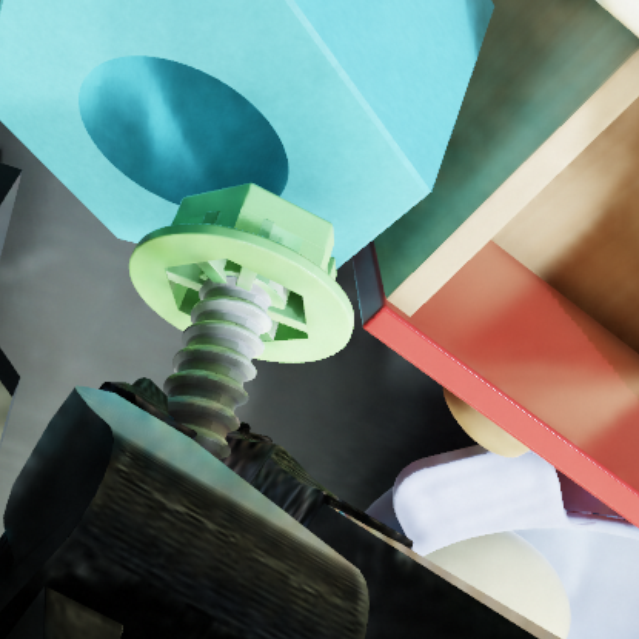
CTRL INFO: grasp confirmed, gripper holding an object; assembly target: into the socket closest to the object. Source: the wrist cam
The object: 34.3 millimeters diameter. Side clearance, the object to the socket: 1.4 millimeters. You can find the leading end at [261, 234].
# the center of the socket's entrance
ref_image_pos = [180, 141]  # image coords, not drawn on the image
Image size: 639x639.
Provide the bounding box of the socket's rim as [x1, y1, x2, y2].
[78, 55, 288, 214]
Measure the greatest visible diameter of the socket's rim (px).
228 px
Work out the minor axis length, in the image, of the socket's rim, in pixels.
131 px
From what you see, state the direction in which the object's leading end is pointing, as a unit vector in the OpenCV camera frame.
[0.33, -0.79, 0.53]
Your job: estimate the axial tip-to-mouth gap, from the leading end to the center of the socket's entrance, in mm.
11 mm
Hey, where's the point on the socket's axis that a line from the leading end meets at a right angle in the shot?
[153, 191]
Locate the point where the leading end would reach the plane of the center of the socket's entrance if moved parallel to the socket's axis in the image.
[284, 181]
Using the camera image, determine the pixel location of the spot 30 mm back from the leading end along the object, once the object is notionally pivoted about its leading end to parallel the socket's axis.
[185, 401]
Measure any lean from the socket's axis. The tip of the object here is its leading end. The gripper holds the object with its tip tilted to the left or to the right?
The tip is tilted to the left.
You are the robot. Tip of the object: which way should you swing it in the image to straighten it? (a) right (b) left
a
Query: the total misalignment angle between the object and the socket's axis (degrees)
4 degrees
